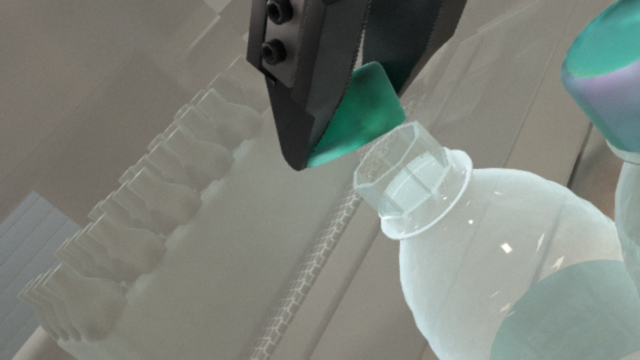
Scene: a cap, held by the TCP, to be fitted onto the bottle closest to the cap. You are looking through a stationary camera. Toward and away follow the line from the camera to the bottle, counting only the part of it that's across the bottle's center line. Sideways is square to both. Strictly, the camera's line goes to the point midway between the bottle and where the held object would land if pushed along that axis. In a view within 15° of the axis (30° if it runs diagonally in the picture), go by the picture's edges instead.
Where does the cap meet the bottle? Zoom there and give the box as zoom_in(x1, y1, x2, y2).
zoom_in(260, 50, 430, 220)
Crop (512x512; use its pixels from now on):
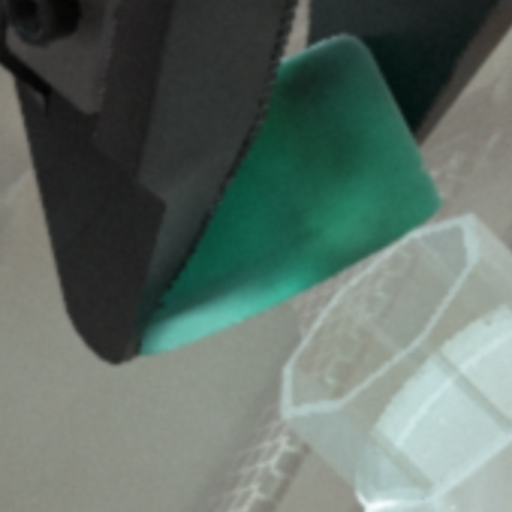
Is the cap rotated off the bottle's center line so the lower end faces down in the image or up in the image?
Down
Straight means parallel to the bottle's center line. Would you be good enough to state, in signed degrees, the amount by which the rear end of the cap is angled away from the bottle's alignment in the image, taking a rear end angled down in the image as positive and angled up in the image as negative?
-19°
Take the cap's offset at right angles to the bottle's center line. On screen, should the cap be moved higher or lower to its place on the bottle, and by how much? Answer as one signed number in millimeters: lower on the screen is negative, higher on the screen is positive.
+3.3 mm
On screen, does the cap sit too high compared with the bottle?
No
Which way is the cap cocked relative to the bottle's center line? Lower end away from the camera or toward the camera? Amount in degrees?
Toward, 12°
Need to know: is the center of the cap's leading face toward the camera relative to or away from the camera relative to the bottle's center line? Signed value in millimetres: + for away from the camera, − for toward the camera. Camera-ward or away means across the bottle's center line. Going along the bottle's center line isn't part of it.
+1.3
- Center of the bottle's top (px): [376, 315]
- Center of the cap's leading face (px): [289, 280]
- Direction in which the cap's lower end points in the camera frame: [0.45, 0.89, 0.12]
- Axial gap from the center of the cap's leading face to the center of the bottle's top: 7.8 mm
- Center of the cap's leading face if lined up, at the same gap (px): [318, 257]
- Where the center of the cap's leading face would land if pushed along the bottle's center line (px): [347, 337]
